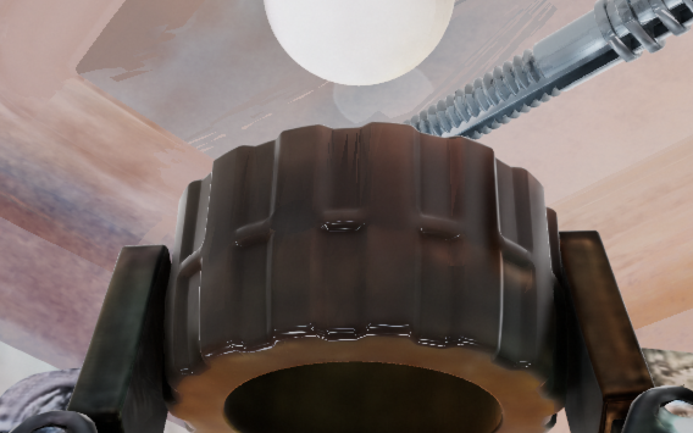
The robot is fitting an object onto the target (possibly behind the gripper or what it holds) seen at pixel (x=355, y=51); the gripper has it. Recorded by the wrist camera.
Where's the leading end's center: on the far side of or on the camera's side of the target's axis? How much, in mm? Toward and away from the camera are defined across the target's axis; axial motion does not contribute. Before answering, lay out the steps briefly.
Leading end at [365, 231], target at [355, 51]
Gap along the axis ≈ 33.9 mm
Pushed straight on, it lands at [372, 89]
Its miss has a component of 37.2 px away from the camera
Scale that way ≈ 4.1 px/mm
Offset = 37.2 / 4.1 = 9.1 mm
Final answer: far side, 9.1 mm
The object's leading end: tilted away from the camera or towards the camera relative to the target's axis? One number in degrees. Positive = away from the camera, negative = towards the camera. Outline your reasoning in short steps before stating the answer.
If it were straight, the object would be seen about 51° from end-on
It's seen about 59° from end-on
Its back end leans 59 - 51 = 8° away from the camera, so its leading end points towards the camera
Final answer: -8
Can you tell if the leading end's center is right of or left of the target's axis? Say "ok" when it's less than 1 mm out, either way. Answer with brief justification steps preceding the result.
Leading end at [365, 231], target at [355, 51]
Gap along the axis ≈ 33.9 mm
Pushed straight on, it lands at [372, 89]
Its miss has a component of 19.4 px right
Scale that way ≈ 5.48 px/mm
Offset = 19.4 / 5.48 = 3.5 mm
Final answer: right
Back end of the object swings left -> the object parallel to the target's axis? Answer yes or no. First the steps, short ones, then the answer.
Leading end at [365, 231]
30 mm back along its center line: [362, 407]
If it were straight, that would be at [357, 395]
The difference has a component of 6.0 px right
At about 6.92 px/mm, that's 6.0 / 6.92 = 0.9 mm
Its back end leans asin(0.9 / 30) = 2° that way, so its leading end points left
Final answer: yes
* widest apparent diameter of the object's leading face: 379 px
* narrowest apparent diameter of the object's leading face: 199 px
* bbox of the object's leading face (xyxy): [177, 116, 556, 315]
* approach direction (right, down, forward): [0.06, -0.75, 0.65]
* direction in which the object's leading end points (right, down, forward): [0.03, -0.83, 0.55]
